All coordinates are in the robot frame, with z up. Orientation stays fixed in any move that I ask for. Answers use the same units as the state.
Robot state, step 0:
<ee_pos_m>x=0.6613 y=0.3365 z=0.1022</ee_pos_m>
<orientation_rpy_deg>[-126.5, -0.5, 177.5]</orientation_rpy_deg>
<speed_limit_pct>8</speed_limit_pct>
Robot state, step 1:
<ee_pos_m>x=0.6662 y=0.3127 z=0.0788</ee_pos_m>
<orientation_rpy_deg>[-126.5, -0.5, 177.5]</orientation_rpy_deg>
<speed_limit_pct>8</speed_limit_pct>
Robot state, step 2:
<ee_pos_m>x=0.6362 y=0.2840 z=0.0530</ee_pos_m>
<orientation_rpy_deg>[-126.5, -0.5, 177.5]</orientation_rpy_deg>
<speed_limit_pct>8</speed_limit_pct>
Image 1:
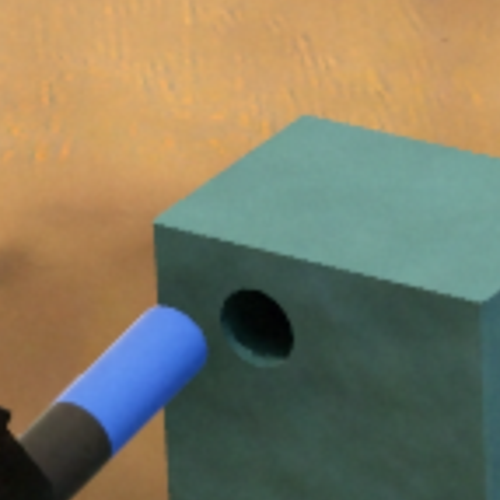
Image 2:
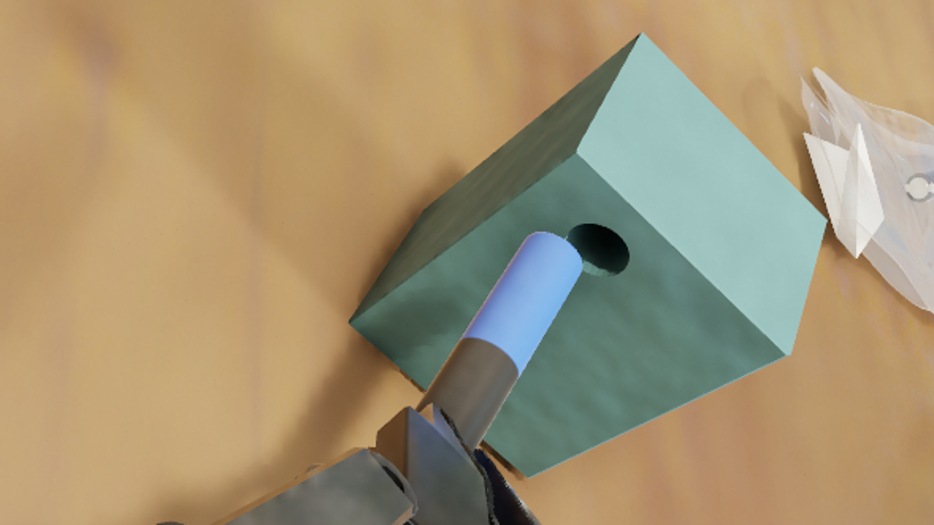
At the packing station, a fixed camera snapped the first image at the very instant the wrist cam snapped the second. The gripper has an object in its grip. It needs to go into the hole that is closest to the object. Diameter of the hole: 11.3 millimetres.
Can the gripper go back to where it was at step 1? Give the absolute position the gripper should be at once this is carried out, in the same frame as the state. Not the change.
x=0.6662 y=0.3127 z=0.0788
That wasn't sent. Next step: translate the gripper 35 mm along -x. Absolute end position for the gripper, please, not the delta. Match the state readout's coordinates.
x=0.6012 y=0.2840 z=0.0530
